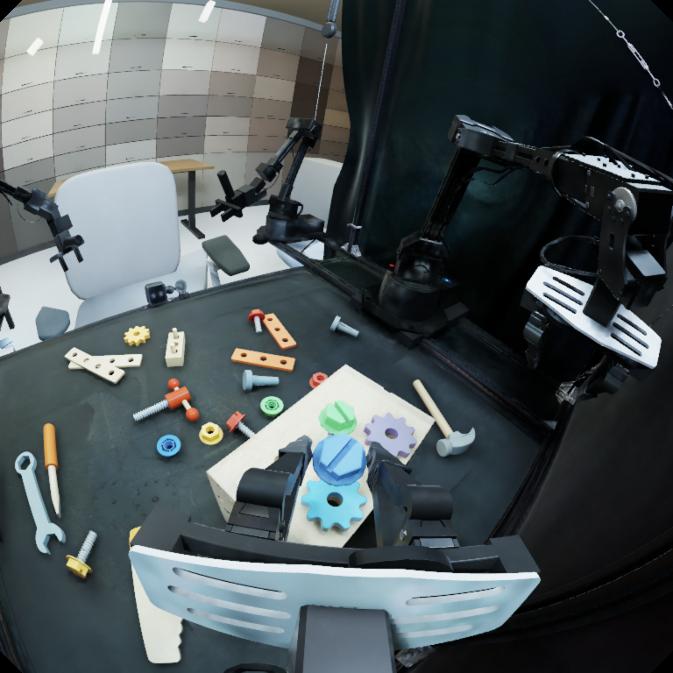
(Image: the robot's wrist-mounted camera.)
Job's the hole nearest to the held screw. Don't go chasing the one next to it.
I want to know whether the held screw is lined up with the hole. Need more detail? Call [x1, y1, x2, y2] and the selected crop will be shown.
[260, 420, 370, 530]
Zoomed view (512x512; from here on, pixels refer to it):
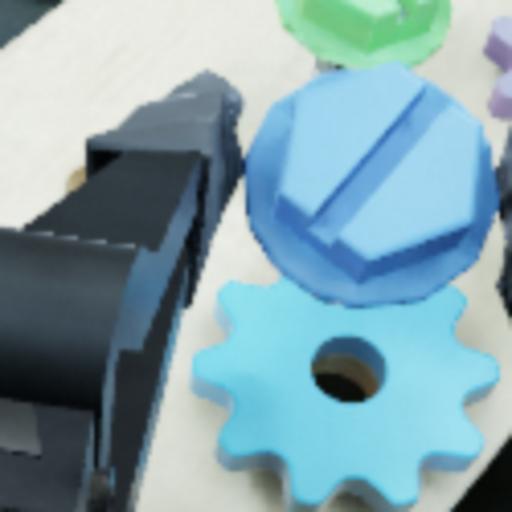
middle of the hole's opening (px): [349, 368]
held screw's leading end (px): [335, 274]
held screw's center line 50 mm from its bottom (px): [377, 181]
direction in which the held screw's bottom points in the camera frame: [-0.12, 0.64, 0.76]
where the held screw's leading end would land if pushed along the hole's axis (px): [310, 345]
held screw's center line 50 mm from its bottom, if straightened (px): [391, 107]
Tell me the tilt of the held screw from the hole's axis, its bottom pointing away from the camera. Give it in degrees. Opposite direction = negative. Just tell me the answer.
+13
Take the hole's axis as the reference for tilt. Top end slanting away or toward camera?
toward
